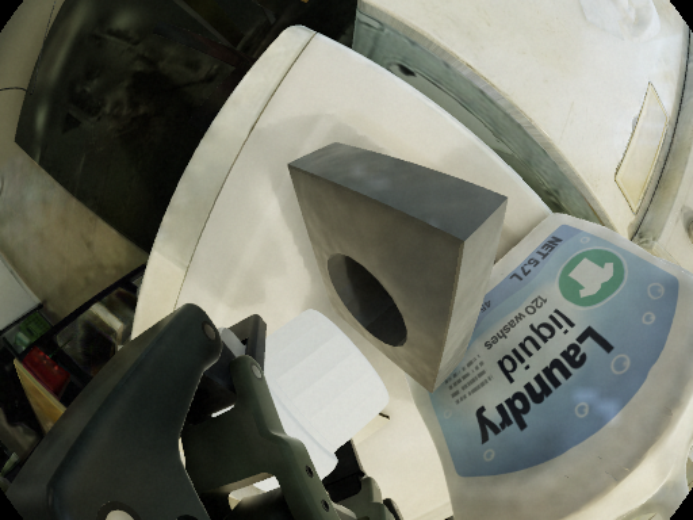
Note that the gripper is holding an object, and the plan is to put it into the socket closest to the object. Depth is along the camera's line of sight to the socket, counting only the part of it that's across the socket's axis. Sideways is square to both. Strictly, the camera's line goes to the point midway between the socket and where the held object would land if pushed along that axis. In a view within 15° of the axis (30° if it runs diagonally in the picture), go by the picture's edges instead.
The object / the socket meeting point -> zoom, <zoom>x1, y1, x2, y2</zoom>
<zoom>210, 150, 530, 470</zoom>
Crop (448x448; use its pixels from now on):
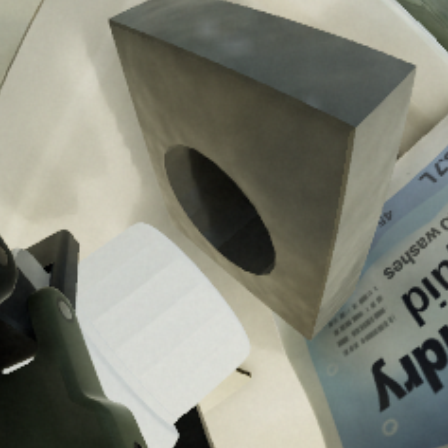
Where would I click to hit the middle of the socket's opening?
(215, 213)
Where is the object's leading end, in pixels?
(192, 289)
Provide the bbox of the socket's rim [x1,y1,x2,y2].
[164, 145, 275, 275]
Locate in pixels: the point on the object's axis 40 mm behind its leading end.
(97, 363)
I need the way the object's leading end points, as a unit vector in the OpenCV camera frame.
[0.75, -0.53, 0.38]
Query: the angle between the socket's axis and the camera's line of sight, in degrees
69°
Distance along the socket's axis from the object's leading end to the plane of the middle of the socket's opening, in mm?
26 mm
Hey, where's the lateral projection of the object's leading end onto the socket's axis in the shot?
(160, 256)
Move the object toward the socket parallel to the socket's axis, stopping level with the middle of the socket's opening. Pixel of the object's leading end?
(248, 241)
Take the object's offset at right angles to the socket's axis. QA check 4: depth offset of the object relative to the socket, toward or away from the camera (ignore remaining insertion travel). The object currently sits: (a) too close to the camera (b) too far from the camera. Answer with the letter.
a
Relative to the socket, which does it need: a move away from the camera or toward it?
away
